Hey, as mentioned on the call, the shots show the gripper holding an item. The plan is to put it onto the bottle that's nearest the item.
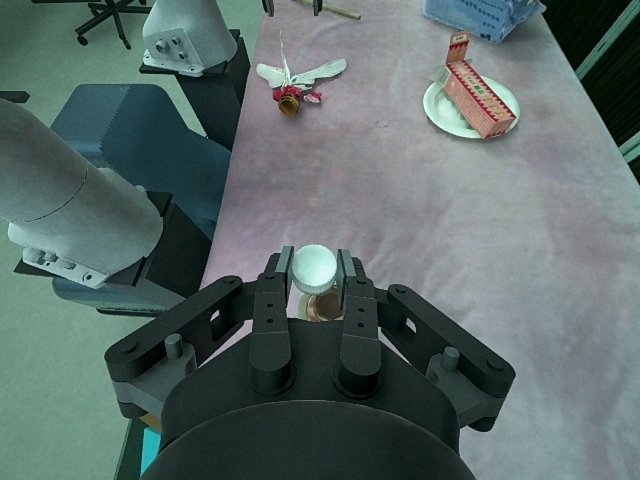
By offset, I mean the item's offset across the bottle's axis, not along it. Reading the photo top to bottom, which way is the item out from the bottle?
Toward the top

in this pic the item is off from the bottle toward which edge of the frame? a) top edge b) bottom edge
a

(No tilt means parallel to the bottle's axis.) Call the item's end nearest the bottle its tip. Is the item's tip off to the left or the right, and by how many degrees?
The left, 4°

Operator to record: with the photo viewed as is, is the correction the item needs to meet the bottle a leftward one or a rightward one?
Rightward

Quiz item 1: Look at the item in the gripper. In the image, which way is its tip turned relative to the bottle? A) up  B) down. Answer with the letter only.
B
